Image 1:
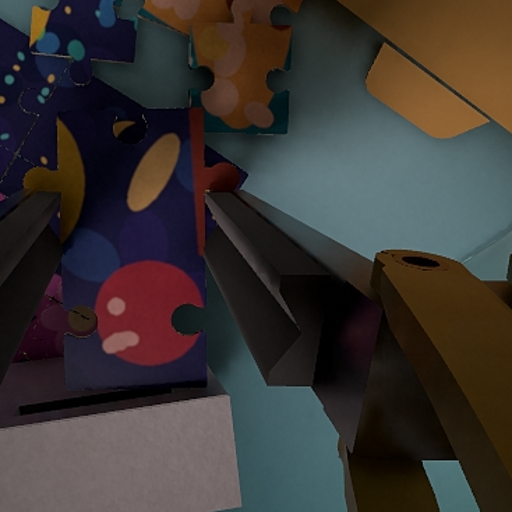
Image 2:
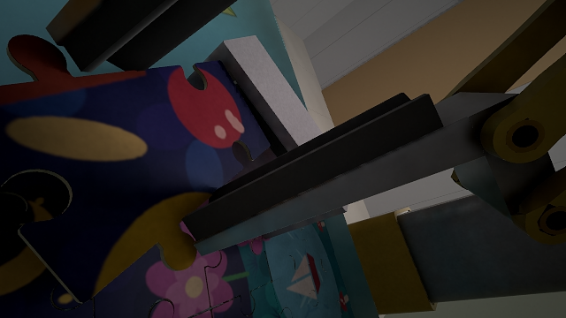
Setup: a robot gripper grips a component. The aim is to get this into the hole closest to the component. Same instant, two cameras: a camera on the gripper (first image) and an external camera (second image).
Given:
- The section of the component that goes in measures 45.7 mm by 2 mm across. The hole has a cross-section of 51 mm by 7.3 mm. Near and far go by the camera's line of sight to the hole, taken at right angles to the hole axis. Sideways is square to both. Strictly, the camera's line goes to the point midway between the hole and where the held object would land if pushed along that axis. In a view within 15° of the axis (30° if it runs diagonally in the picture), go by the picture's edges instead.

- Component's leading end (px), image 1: x=136, y=388
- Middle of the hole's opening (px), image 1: x=95, y=399
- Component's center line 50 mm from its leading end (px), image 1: x=132, y=233
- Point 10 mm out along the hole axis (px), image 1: x=91, y=369
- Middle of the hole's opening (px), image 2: x=262, y=127
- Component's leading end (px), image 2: x=245, y=105
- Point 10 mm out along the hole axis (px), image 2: x=254, y=135
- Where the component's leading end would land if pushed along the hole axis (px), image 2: x=247, y=103
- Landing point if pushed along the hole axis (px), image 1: x=137, y=395

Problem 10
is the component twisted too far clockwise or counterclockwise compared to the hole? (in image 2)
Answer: clockwise

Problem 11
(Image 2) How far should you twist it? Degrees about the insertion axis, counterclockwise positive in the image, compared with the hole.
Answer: +4

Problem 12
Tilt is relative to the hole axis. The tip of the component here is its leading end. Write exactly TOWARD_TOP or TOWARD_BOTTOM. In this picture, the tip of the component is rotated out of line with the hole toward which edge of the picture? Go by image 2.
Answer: TOWARD_BOTTOM

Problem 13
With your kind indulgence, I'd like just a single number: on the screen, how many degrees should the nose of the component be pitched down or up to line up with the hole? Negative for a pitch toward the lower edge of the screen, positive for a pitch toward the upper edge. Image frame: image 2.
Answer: +6°
